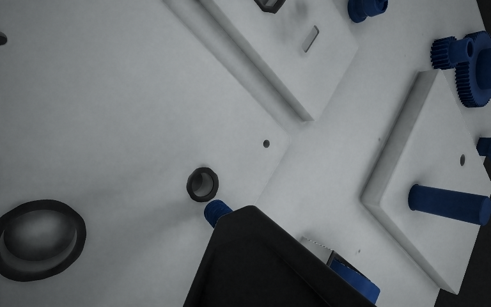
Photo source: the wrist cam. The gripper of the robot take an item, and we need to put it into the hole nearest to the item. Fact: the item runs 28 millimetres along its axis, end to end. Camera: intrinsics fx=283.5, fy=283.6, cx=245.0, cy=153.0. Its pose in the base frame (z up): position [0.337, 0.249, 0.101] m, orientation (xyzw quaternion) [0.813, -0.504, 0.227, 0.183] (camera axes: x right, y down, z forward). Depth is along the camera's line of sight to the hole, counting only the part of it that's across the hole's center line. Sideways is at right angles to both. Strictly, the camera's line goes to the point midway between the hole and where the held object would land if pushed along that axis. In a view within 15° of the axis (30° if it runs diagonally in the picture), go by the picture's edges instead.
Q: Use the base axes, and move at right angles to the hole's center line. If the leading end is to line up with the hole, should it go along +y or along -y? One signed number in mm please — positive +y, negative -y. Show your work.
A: Move toward the bottom of the picture ≈ -6.5 mm, along [-1.00, 0.01, 0.00]
Move to the far side ≈ -4.0 mm, along [-0.01, -1.00, 0.00]
y: -6.5 × 0.01 + -4.0 × -1.0 = 3.9 mm
So: 3.9

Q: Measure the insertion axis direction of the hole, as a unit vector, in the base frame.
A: [0.00, 0.00, -1.00]

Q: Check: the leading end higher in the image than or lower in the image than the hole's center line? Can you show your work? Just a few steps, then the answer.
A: Leading end at [214, 210], hole at [203, 185]
Gap along the axis ≈ 7.8 mm
Pushed straight in, it lands at [204, 205]
Its miss has a component of 18.1 px toward the bottom of the picture
Scale that way ≈ 2.81 px/mm
Offset = 18.1 / 2.81 = 6.4 mm
So: Lower

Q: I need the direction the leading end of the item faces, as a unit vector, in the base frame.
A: [0.14, -0.04, -0.99]

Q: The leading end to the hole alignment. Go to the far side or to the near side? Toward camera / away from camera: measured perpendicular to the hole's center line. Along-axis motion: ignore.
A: Near side

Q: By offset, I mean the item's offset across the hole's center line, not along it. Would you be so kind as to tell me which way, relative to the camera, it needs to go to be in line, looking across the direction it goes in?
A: Toward the camera

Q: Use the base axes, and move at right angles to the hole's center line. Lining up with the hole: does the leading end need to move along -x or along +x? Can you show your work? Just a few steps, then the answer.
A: Move toward the bottom of the picture ≈ -6.5 mm, along [-1.00, 0.01, 0.00]
Move to the far side ≈ -4.0 mm, along [-0.01, -1.00, 0.00]
x: -6.5 × -1.0 + -4.0 × -0.01 = 6.5 mm
So: +x

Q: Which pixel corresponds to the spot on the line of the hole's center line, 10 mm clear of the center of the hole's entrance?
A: [216, 189]

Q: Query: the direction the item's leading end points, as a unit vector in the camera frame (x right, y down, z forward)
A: [-0.46, -0.18, 0.87]
